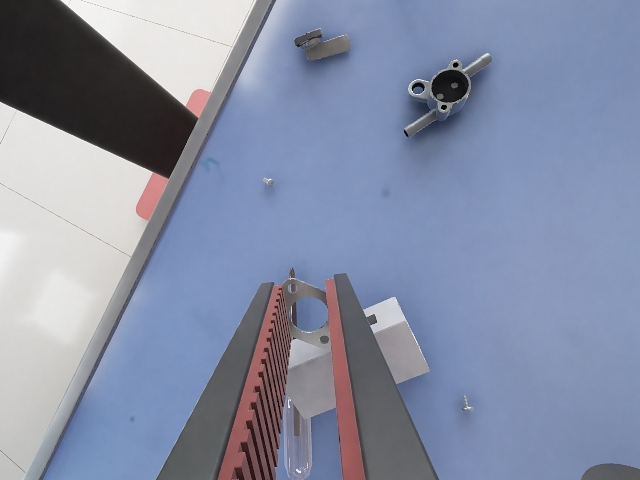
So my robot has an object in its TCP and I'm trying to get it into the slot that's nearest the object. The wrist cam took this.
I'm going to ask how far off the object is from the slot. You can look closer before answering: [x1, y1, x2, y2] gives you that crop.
[250, 220, 440, 410]
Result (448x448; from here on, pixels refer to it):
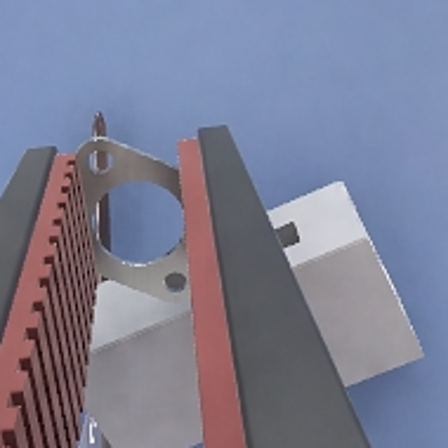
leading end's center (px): (186, 298)
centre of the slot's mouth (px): (225, 261)
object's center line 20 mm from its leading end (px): (122, 196)
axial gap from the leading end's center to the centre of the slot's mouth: 2.9 mm
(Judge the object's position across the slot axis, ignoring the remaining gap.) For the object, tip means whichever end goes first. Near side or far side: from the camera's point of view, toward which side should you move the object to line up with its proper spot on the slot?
Far side
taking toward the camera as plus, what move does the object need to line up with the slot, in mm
-7.2 mm
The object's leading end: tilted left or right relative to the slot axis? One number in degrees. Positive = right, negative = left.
+1.2
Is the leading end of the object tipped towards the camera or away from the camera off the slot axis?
towards
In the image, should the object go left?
No
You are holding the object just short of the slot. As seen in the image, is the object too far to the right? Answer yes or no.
No
